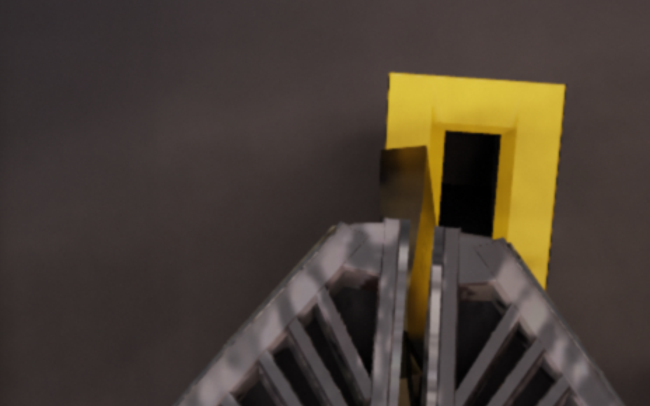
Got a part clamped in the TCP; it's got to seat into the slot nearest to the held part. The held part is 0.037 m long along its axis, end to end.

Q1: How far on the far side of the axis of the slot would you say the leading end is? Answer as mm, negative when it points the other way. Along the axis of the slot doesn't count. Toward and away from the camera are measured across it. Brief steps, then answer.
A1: Leading end at (410, 201), slot at (468, 194)
Gap along the axis ≈ 12.7 mm
Pushed straight in, it lands at (415, 148)
Its miss has a component of 43.2 px nearer to the camera
Scale that way ≈ 8.82 px/mm
Offset = 43.2 / 8.82 = 4.9 mm
=> -4.9
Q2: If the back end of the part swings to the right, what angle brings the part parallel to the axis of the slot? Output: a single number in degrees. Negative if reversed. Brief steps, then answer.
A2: Leading end at (410, 201)
30 mm back along its center line: (404, 367)
If it were straight, that would be at (394, 368)
The difference has a component of 9.9 px to the right
At about 12.81 px/mm, that's 9.9 / 12.81 = 0.8 mm
Its back end leans asin(0.8 / 30) = 2° that way, so its leading end points to the left
=> -2
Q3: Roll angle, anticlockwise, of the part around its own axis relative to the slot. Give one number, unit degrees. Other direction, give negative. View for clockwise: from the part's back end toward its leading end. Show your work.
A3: Across its leading end, its midline runs from (387, 203) to (433, 199)
Matched to the slot, that would run from (387, 200) to (433, 203)
So it's rolled about 10° anticlockwise
=> 10
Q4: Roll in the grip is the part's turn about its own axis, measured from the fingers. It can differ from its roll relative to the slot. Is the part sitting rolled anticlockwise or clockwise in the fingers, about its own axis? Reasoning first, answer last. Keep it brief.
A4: Across its leading end, its midline runs from (387, 203) to (433, 199)
Square in the fingers, that would run from (387, 200) to (433, 203)
So it's rolled about 10° anticlockwise
=> Anticlockwise
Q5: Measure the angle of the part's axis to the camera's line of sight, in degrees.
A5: 25 degrees
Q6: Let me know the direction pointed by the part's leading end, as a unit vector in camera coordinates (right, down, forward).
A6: [0.02, -0.34, 0.94]
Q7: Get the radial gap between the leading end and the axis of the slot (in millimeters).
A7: 7.5 mm
